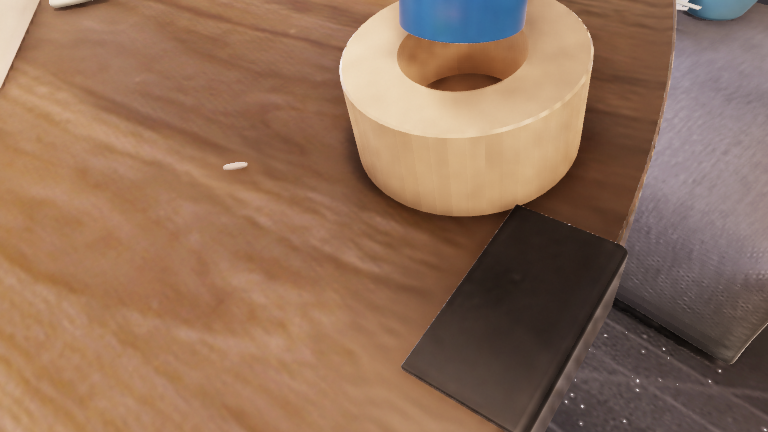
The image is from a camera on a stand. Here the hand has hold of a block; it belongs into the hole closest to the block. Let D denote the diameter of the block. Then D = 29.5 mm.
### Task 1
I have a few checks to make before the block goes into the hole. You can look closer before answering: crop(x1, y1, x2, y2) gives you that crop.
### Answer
crop(350, 0, 580, 230)
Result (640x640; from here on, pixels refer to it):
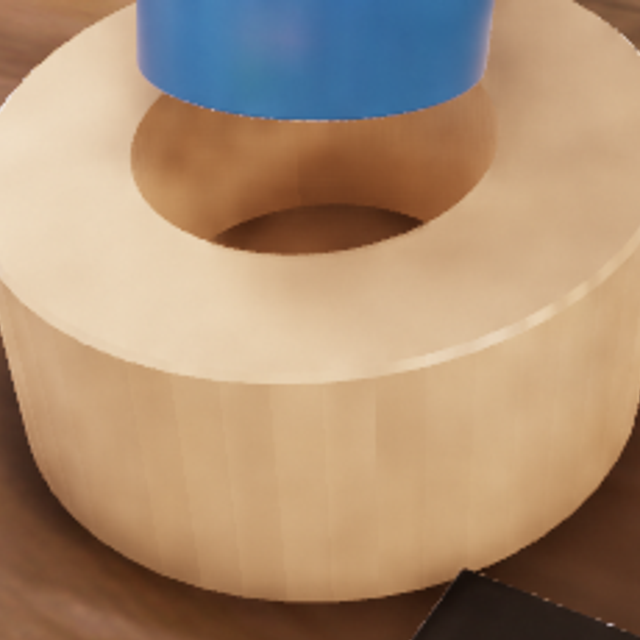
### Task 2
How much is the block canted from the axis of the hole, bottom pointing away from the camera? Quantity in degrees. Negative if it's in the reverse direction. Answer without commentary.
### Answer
-15
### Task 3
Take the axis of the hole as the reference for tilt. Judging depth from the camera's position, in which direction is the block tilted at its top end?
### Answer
Away from the camera's position
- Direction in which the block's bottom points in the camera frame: [0.02, 0.80, 0.60]
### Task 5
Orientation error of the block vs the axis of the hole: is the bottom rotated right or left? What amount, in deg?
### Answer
Left, 6°
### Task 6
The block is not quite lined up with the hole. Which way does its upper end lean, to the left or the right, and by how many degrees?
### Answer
To the right, 6°
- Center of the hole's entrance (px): (311, 136)
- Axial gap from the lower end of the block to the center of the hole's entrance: 0.0064 m
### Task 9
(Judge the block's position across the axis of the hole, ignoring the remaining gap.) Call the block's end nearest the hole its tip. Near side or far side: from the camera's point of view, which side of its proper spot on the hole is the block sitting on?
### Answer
Far side
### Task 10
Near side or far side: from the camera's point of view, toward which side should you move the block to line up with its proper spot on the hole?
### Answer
Near side
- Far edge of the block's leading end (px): (302, 9)
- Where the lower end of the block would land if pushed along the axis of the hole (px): (312, 125)
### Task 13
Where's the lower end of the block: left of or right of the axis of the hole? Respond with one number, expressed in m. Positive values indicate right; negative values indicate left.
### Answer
+0.0002
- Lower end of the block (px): (309, 61)
